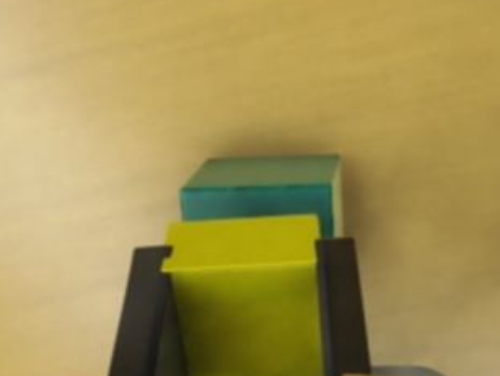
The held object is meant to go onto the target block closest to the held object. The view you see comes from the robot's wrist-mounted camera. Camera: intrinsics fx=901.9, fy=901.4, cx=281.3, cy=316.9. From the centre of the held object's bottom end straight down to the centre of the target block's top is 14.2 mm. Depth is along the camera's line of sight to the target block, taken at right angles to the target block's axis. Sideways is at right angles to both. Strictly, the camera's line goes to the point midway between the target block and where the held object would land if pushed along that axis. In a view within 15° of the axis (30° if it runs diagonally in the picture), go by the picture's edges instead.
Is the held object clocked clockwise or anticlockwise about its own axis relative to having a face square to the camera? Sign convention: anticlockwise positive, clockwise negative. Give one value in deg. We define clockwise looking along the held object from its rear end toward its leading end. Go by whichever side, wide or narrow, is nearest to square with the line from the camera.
5
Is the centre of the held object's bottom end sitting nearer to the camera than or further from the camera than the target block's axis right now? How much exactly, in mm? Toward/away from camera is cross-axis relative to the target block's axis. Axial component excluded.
Nearer, 0.3 mm
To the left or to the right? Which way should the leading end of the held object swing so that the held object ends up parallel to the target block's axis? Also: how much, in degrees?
Right, 13 degrees
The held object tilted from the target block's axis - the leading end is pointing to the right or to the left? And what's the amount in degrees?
Left, 13 degrees
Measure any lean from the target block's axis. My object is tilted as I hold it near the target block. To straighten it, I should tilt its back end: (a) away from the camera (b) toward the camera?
b
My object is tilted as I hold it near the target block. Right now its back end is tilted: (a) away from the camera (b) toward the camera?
a
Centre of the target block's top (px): (259, 256)
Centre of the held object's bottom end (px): (248, 279)
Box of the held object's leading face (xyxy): [166, 212, 322, 340]
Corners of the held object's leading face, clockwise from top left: (166, 221), (317, 212), (322, 332), (185, 340)
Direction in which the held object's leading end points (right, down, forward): [-0.02, -0.61, 0.79]
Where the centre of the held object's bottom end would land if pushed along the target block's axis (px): (259, 254)
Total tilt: 17 degrees
